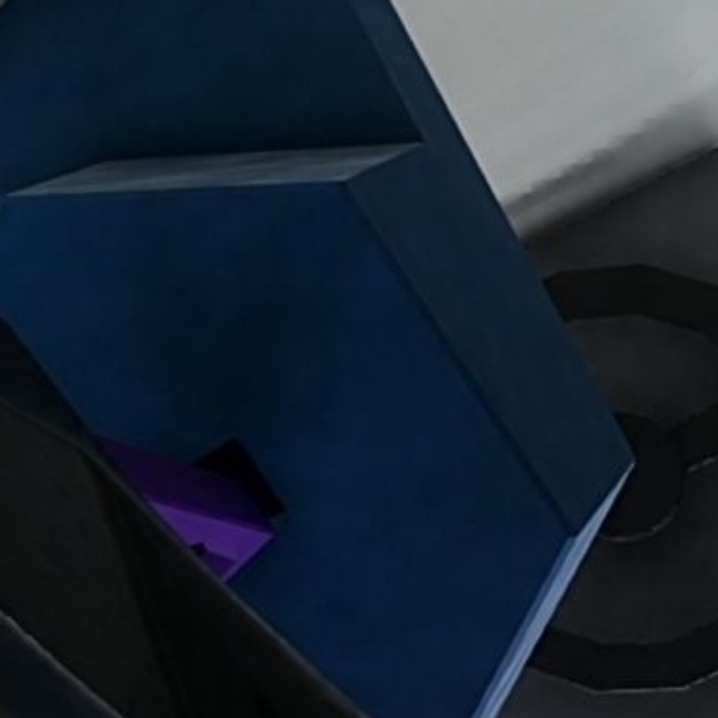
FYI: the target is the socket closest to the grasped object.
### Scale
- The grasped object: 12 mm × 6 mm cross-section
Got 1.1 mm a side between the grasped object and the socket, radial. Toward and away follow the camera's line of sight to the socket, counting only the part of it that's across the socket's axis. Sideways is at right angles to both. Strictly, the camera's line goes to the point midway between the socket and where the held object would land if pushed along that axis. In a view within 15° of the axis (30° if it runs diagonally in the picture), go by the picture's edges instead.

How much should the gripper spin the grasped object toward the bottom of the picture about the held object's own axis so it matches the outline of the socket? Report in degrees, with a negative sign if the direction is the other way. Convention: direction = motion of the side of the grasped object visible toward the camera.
15

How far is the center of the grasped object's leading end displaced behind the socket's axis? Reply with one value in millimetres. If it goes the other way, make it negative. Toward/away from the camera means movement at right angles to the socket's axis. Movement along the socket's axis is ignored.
0

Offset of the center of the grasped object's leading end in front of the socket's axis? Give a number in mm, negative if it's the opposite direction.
0

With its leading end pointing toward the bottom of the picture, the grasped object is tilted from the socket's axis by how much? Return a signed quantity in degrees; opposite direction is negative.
25

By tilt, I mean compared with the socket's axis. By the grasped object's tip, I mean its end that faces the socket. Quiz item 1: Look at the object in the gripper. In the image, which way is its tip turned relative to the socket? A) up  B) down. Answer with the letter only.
B

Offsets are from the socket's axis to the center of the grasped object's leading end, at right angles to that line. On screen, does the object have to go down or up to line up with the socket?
Up

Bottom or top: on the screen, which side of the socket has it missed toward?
bottom
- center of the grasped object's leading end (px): [206, 554]
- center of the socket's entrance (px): [203, 515]
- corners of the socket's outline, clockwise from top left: [120, 510], [236, 435], [292, 520], [172, 590]
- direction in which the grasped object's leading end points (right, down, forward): [0.50, 0.25, 0.83]
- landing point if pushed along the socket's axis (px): [227, 537]
